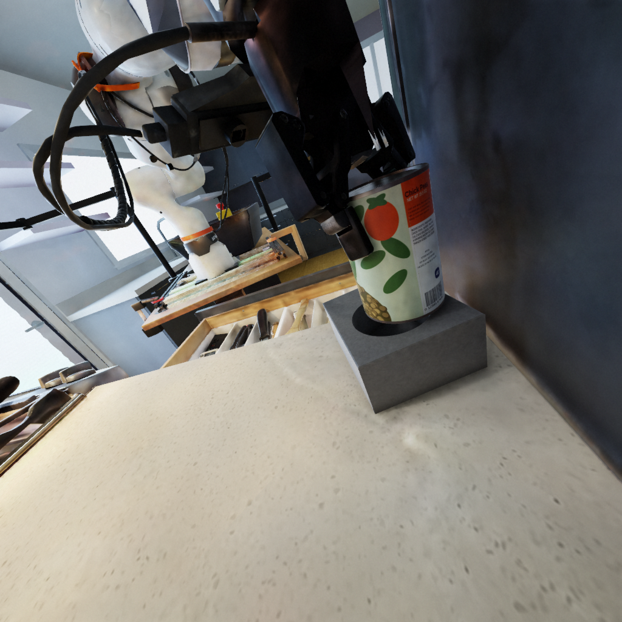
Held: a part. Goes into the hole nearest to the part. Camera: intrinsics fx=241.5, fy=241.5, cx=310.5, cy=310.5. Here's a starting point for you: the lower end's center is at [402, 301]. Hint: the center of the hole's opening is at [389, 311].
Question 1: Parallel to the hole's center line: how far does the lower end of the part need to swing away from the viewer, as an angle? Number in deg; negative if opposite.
0
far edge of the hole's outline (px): [386, 293]
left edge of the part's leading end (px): [364, 309]
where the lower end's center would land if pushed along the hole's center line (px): [402, 303]
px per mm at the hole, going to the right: 1.1

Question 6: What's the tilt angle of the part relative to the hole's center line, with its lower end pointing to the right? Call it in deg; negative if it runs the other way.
0
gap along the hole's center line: 3 mm

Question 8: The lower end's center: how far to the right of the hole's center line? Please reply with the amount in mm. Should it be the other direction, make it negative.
14

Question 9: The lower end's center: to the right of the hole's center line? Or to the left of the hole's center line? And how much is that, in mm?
14 mm right
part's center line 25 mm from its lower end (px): [397, 279]
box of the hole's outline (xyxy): [352, 291, 432, 336]
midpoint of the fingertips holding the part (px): [392, 246]
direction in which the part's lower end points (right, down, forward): [0.35, 0.82, 0.45]

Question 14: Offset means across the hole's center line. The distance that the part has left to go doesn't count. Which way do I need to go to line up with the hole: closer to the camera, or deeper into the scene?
Closer to the camera.

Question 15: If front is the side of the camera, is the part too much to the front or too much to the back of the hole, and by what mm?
Too much to the back, 9 mm.
